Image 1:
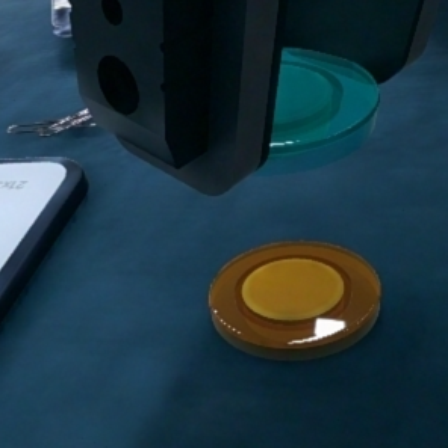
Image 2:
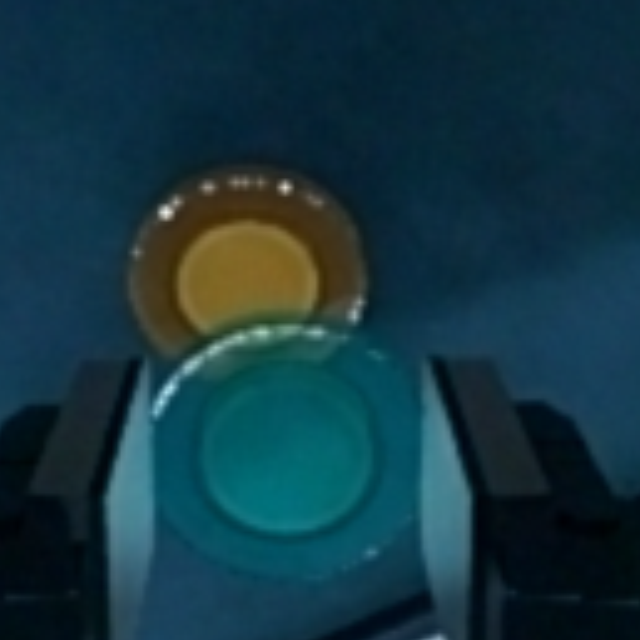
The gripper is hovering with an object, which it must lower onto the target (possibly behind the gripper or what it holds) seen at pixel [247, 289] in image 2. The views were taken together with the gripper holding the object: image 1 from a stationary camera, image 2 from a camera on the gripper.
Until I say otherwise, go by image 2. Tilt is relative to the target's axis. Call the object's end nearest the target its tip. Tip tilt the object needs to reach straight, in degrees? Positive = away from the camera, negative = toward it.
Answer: -6°

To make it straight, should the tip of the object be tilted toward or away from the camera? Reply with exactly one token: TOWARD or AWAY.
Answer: TOWARD

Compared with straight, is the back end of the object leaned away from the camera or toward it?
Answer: Toward the camera

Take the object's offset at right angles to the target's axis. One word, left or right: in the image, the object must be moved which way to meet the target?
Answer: left
